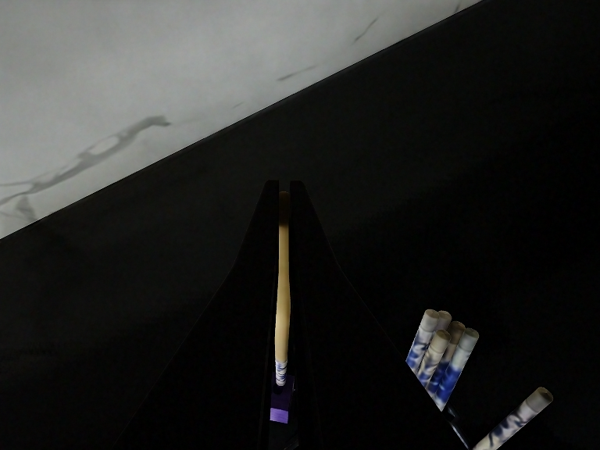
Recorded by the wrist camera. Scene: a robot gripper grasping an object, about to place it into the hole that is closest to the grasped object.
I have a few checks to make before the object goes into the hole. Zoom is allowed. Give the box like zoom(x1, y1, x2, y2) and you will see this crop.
zoom(220, 330, 320, 430)
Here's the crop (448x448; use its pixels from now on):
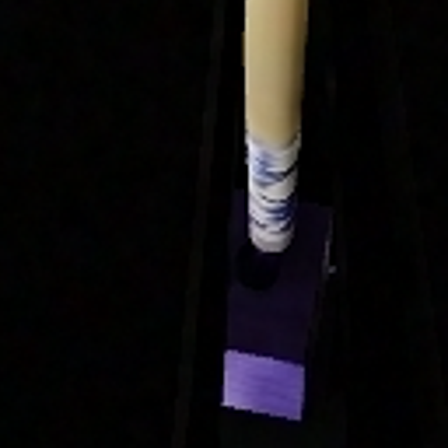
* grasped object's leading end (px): (272, 230)
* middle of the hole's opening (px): (257, 265)
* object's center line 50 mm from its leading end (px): (273, 160)
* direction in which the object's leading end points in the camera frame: [-0.04, 0.53, 0.85]
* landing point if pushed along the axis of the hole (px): (272, 234)
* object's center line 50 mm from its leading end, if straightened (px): (271, 130)
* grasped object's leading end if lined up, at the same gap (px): (257, 260)
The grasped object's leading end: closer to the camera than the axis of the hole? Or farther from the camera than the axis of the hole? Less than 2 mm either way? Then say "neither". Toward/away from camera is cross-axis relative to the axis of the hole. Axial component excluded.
farther
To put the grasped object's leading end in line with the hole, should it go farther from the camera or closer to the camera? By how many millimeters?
closer, 4.8 mm
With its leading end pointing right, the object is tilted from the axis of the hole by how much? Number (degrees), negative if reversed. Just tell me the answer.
-0.3
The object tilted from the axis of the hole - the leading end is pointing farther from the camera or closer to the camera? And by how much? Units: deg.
farther, 4.9 degrees
